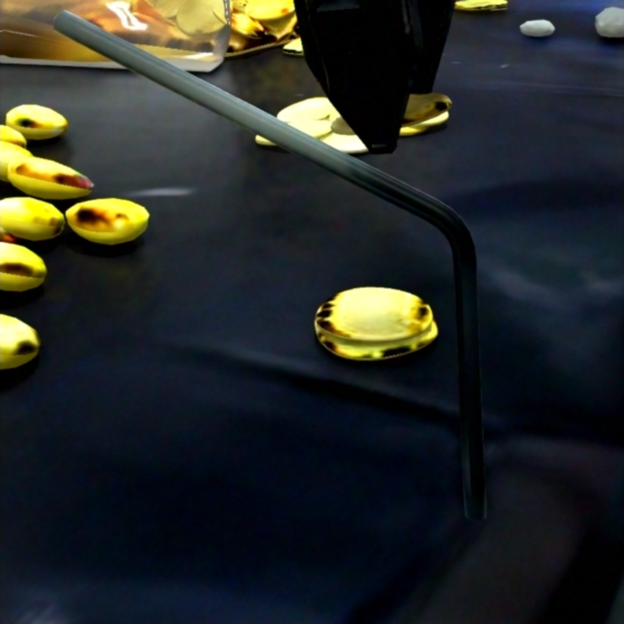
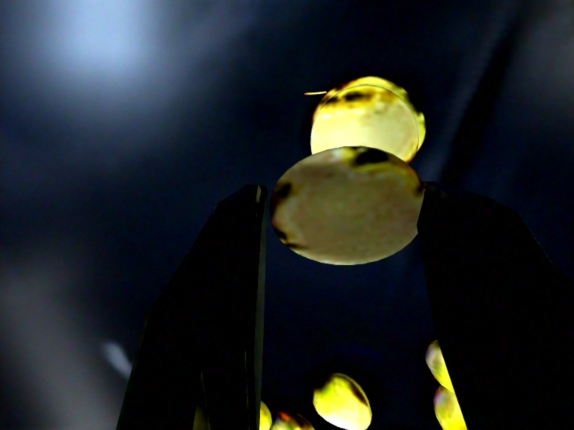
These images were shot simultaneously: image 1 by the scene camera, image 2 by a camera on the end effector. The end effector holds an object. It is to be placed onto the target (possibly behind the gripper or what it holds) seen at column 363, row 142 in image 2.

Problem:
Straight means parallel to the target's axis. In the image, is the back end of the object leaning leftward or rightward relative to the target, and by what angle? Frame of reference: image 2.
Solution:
Leftward, 2°
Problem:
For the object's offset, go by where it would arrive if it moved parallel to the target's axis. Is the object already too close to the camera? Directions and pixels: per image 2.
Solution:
Yes
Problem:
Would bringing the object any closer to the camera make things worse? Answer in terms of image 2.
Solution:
Yes
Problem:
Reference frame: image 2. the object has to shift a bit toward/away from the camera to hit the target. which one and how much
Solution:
away, 6 mm
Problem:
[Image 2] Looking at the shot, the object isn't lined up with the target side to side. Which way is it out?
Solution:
Left
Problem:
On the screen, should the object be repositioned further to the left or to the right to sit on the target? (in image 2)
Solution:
It should be repositioned further to the right.
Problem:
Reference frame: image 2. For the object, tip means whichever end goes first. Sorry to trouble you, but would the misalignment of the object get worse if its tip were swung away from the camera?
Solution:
No
